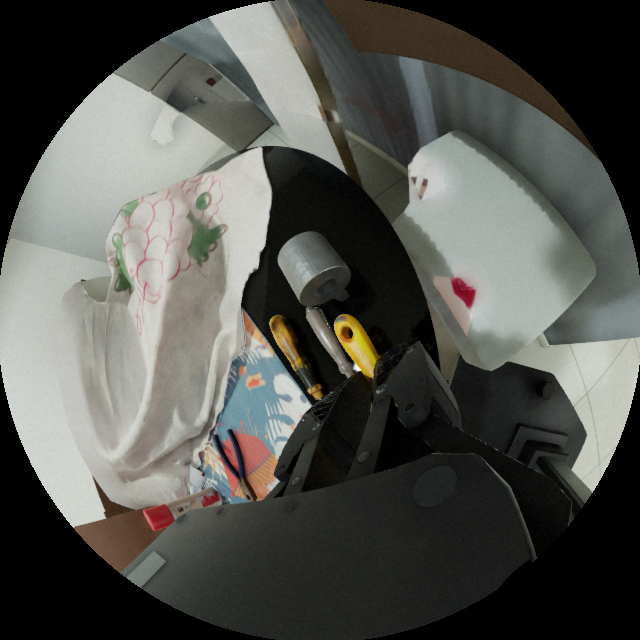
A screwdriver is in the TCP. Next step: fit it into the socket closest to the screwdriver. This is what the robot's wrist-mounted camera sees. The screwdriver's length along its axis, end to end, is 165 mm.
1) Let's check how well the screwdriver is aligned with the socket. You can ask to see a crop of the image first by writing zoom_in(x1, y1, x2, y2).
zoom_in(250, 270, 400, 420)
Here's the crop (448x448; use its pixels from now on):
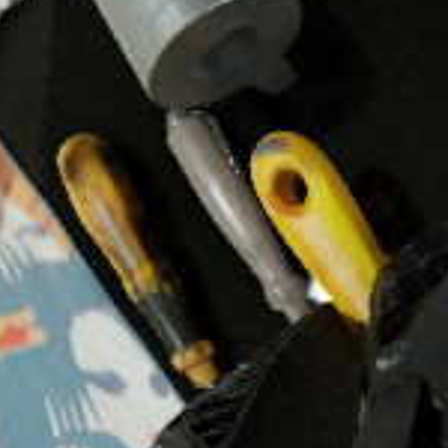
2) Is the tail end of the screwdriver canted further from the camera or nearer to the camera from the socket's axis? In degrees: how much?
Nearer, 2 degrees
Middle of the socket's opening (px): (227, 53)
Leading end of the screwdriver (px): (266, 137)
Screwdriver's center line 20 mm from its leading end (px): (308, 202)
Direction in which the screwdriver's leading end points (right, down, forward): [-0.47, -0.78, 0.41]
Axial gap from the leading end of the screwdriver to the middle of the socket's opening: 25.5 mm
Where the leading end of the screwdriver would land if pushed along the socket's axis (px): (217, 60)
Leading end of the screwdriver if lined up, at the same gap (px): (277, 129)
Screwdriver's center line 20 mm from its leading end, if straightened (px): (308, 203)
